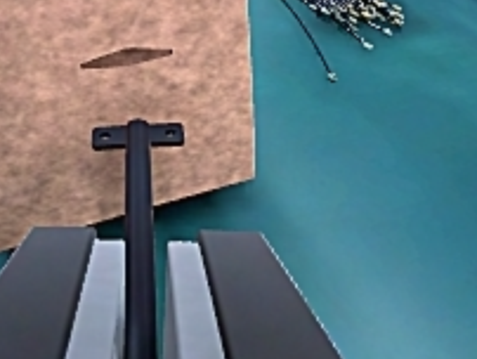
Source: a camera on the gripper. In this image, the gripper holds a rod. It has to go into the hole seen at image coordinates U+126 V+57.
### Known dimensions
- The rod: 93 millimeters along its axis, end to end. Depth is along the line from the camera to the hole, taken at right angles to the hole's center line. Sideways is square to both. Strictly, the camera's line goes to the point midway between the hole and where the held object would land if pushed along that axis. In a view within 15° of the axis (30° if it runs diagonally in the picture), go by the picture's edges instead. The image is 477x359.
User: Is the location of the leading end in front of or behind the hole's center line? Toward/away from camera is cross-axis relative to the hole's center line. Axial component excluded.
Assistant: behind

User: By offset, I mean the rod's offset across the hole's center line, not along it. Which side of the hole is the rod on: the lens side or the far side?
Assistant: the far side
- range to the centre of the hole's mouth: 12.8 cm
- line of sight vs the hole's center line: 33°

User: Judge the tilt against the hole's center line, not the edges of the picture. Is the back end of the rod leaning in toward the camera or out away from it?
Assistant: toward
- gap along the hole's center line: 9 mm
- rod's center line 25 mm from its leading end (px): [138, 198]
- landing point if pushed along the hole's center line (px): [126, 100]
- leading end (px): [137, 125]
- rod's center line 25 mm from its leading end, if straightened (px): [171, 210]
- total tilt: 15°
